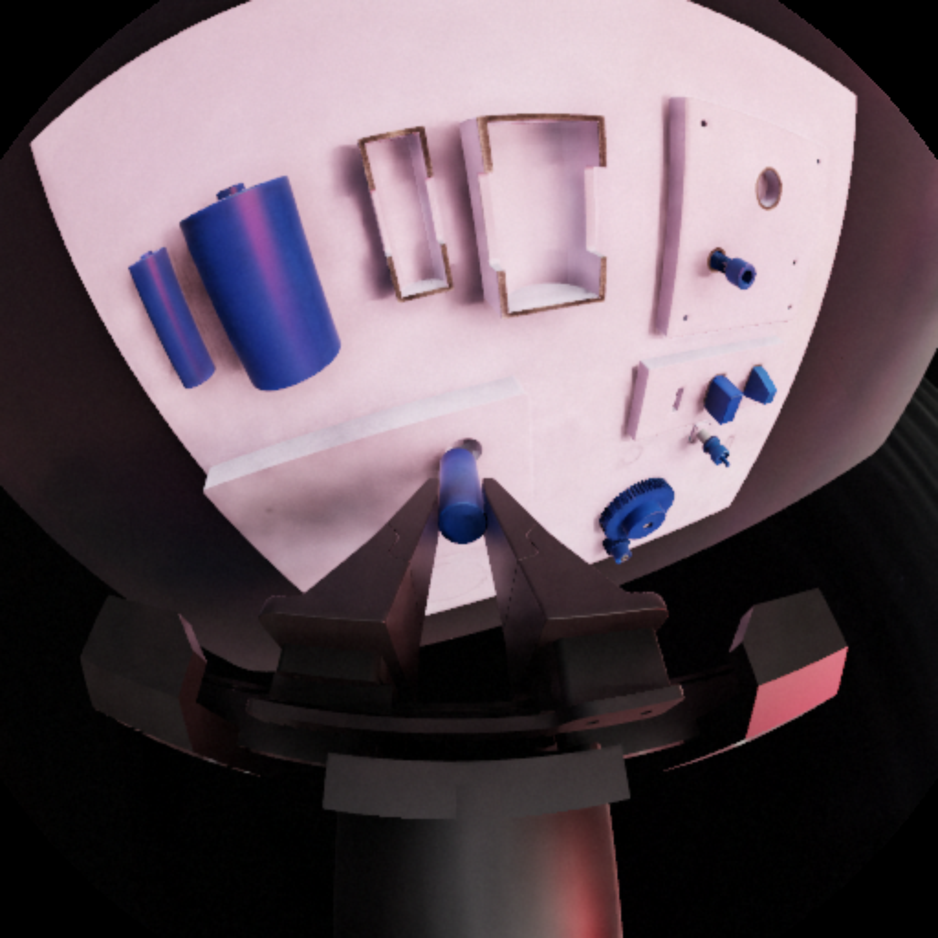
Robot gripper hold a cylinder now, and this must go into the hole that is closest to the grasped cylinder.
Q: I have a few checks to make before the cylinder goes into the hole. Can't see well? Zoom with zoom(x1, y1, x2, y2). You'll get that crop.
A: zoom(360, 400, 550, 590)
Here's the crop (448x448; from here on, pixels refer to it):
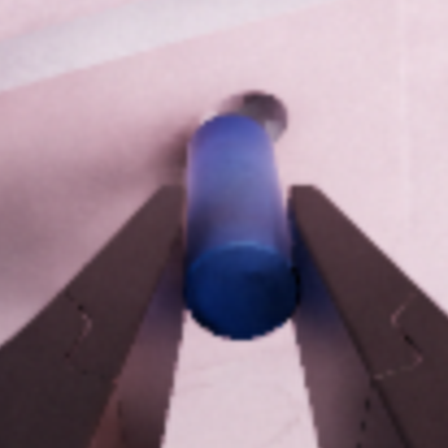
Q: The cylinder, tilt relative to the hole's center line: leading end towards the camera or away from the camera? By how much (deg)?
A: away, 25.3°
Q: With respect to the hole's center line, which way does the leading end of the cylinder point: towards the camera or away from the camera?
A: away
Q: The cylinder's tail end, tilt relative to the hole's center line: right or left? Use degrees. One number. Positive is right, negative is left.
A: -4.8
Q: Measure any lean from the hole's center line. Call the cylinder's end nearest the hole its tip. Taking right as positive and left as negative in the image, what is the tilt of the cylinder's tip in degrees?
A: 4.8°
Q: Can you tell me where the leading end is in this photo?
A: x=230, y=153
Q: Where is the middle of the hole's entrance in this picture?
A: x=244, y=126
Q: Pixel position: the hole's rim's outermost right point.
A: x=287, y=111
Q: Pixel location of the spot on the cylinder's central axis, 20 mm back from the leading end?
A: x=234, y=200
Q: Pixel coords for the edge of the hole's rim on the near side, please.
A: x=234, y=95
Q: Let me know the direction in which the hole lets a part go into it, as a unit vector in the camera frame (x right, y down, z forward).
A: [-0.25, -0.70, 0.66]
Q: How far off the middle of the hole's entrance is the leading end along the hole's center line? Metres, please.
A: 0.006 m
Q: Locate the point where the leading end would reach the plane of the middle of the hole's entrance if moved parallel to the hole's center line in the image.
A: x=223, y=131
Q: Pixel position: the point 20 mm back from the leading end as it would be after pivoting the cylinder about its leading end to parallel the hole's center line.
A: x=258, y=236
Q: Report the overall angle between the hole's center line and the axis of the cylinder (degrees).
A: 25.7°
